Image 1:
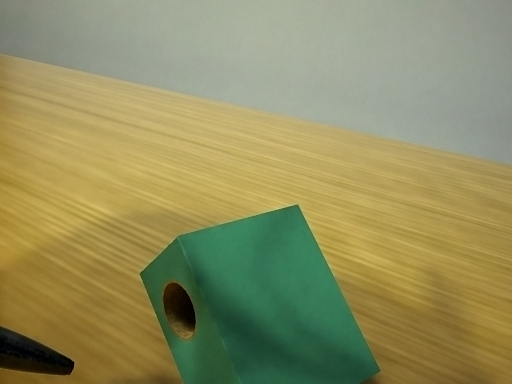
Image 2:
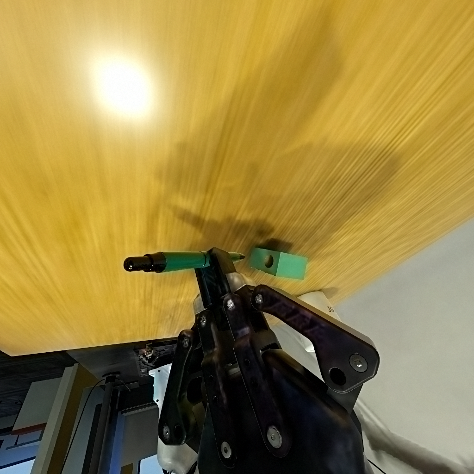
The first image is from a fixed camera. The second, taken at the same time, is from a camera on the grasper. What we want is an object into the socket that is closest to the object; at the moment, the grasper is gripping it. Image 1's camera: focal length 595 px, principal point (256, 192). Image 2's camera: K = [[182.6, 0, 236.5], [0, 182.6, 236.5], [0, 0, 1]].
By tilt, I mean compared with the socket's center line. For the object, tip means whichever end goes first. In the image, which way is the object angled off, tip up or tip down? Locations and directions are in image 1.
Tip down

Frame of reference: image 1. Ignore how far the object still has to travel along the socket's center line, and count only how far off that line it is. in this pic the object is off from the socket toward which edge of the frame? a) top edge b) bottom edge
b

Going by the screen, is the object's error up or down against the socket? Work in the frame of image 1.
The error is down on the screen.

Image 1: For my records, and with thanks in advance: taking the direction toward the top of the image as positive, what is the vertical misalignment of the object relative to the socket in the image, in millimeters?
-4.7 mm
